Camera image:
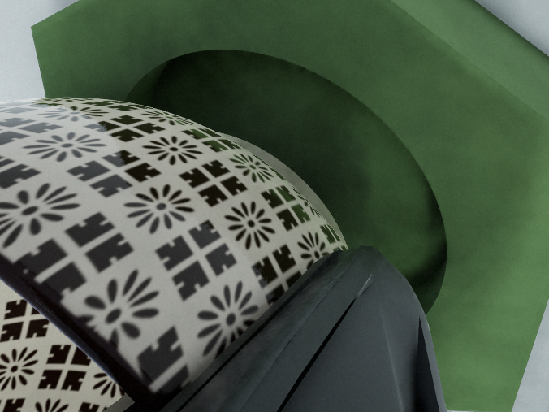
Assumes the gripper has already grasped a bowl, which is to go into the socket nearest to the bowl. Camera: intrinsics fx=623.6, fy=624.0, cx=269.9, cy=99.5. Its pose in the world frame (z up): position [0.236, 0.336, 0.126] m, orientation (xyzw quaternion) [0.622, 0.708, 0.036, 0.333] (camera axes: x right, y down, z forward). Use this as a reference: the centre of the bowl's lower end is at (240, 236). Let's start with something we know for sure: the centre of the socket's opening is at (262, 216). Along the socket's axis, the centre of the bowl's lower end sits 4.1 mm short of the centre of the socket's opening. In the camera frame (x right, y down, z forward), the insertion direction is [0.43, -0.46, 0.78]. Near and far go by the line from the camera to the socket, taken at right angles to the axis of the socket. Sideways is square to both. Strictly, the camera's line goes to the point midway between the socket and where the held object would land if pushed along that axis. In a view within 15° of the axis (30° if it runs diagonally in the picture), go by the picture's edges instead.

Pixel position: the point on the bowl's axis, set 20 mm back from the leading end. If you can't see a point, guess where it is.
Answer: (184, 301)
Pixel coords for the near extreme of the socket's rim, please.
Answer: (351, 94)
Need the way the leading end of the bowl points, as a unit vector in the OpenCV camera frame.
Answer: [0.50, -0.45, 0.74]
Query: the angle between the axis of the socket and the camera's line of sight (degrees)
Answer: 48
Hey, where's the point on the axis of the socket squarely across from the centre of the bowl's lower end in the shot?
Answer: (253, 228)
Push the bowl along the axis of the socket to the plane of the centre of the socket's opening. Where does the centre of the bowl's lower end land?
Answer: (249, 225)
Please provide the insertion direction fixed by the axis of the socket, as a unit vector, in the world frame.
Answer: [0.00, 0.00, -1.00]
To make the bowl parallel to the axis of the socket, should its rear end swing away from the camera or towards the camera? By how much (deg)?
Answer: 3° towards
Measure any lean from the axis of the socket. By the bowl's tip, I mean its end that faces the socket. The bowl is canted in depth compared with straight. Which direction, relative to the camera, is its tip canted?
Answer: Toward the camera
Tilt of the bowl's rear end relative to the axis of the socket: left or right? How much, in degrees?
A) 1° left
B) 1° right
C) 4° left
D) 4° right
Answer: C
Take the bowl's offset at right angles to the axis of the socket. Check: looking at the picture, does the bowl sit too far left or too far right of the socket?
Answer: Too far left
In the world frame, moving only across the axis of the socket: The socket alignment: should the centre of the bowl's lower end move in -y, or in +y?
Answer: +y
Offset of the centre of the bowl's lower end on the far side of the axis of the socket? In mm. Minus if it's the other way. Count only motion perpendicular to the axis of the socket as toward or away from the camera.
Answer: 4.8
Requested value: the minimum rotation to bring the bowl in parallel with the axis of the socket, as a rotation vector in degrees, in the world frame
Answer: [-5, -1, 0]
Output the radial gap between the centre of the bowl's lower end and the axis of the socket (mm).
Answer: 5.0
